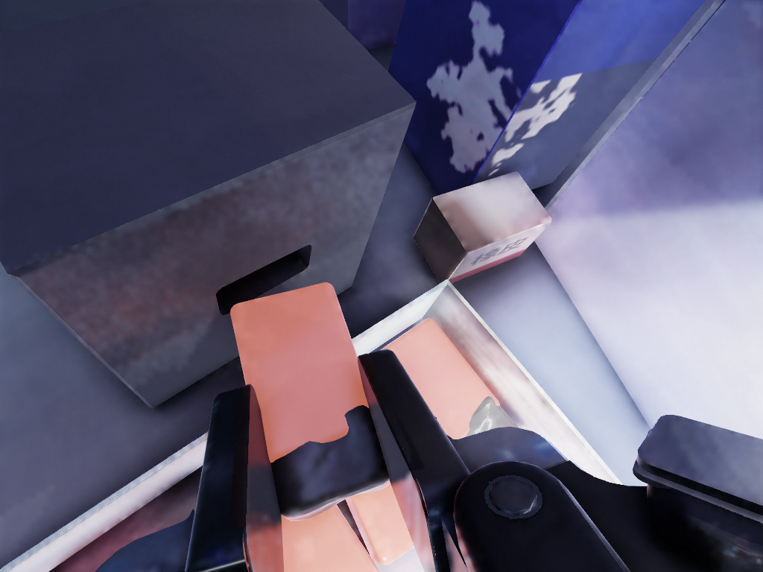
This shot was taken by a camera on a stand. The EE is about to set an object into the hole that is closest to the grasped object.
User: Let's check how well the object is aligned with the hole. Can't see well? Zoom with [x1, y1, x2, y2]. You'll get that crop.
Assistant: [50, 80, 510, 540]
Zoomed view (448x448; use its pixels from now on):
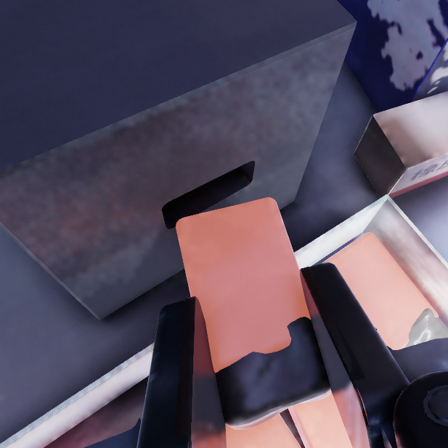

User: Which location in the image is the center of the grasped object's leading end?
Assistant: (228, 215)

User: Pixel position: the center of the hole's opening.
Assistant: (211, 193)

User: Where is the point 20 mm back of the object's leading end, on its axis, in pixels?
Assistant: (250, 296)

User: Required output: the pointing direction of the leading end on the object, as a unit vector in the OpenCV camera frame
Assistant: [-0.33, -0.83, 0.45]

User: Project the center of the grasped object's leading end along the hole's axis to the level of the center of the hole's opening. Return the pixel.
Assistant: (212, 194)

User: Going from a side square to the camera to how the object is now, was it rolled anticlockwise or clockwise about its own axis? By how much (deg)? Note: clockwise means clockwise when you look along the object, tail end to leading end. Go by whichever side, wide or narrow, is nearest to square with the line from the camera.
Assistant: 0°

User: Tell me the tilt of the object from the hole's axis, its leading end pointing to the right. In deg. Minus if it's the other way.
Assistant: 18

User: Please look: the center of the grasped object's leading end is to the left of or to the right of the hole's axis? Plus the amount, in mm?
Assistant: 0 mm

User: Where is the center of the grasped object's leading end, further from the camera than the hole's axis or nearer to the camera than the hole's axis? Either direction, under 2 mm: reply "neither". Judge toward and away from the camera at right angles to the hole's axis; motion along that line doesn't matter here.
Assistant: neither

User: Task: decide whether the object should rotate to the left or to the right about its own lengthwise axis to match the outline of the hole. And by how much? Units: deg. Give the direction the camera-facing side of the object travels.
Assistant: Right, 7°

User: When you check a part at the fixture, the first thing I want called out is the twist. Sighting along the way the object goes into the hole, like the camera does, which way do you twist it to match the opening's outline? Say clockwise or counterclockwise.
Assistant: clockwise

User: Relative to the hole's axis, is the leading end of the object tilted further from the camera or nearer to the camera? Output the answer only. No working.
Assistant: Further
